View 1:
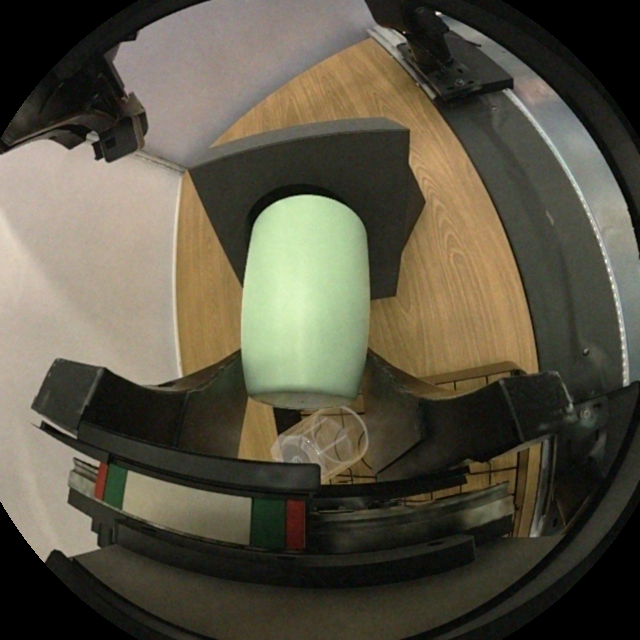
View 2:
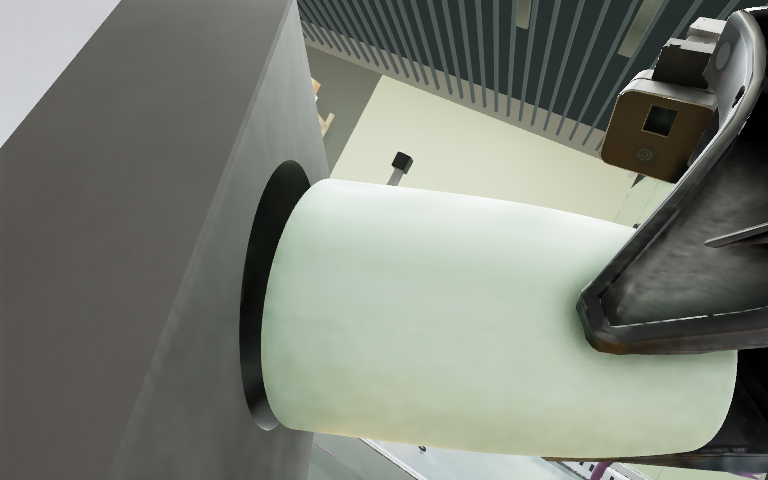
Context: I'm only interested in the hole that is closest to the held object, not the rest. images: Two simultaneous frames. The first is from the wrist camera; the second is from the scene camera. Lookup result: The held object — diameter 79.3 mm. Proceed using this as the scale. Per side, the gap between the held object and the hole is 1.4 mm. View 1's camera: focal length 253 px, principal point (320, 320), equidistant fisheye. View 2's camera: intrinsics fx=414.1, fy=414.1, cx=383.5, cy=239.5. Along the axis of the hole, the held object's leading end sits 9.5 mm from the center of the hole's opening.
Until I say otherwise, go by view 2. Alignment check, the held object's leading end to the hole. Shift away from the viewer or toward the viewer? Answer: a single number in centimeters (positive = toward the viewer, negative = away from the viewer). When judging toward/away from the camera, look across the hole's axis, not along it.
0.5

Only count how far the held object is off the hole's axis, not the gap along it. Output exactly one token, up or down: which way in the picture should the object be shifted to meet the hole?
up

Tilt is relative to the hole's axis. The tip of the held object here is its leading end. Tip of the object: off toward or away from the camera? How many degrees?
Away, 10.0°

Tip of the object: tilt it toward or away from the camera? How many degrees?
Toward, 10.0°

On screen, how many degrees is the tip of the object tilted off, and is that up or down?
3.7°, up

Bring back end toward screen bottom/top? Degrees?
Toward screen top, 3.7°
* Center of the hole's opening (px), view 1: (300, 236)
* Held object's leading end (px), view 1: (308, 242)
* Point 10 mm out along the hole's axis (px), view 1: (300, 244)
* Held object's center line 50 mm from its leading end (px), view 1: (305, 304)
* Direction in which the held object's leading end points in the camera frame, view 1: [0.01, -0.88, 0.48]
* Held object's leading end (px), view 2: (322, 298)
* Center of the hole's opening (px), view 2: (290, 289)
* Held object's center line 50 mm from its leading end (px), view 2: (477, 318)
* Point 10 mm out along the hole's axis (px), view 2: (321, 290)
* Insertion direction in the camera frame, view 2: [-1.00, -0.05, 0.05]
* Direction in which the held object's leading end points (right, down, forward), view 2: [-0.97, -0.08, 0.23]
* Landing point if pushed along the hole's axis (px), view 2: (294, 297)
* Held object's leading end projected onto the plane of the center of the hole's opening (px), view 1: (308, 235)
